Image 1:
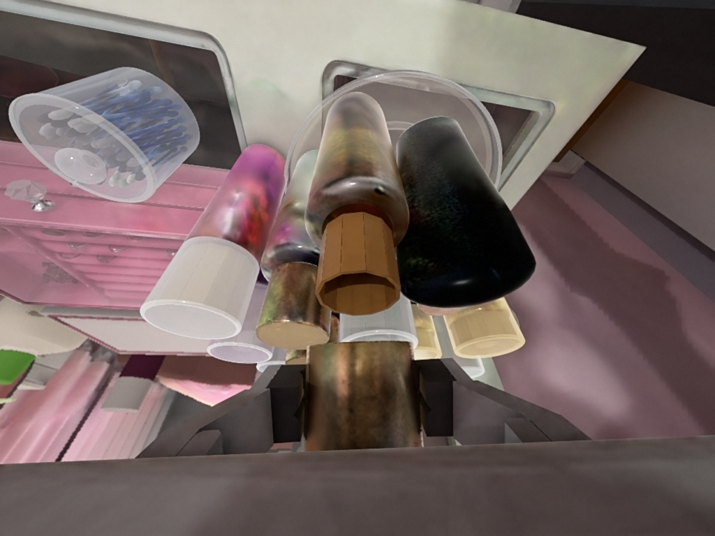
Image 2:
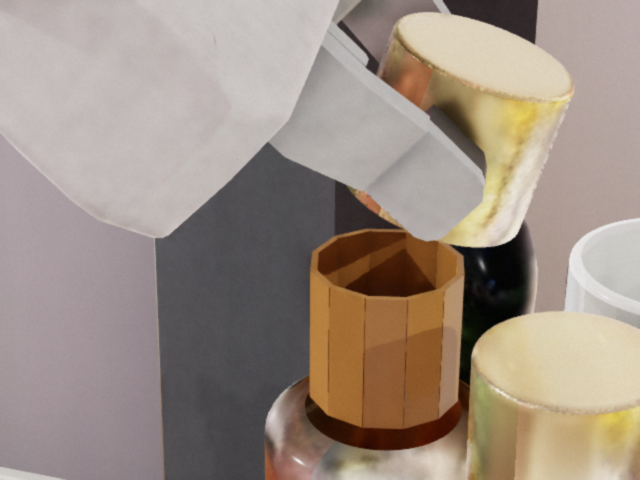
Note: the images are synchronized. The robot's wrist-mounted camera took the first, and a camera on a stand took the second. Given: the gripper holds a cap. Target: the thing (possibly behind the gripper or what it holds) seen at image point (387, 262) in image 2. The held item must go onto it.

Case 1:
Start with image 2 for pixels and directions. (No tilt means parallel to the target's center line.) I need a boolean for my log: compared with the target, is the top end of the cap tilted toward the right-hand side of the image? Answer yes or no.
yes
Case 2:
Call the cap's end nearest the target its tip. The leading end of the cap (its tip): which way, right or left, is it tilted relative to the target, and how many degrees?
Left, 17°
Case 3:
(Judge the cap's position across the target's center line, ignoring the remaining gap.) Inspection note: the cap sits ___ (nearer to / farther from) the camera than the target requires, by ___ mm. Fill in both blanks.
Nearer to, 1 mm
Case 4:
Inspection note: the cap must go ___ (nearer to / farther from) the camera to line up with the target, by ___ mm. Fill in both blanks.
Farther from, 1 mm
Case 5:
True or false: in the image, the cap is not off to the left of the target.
True
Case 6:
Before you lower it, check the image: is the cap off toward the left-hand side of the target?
No
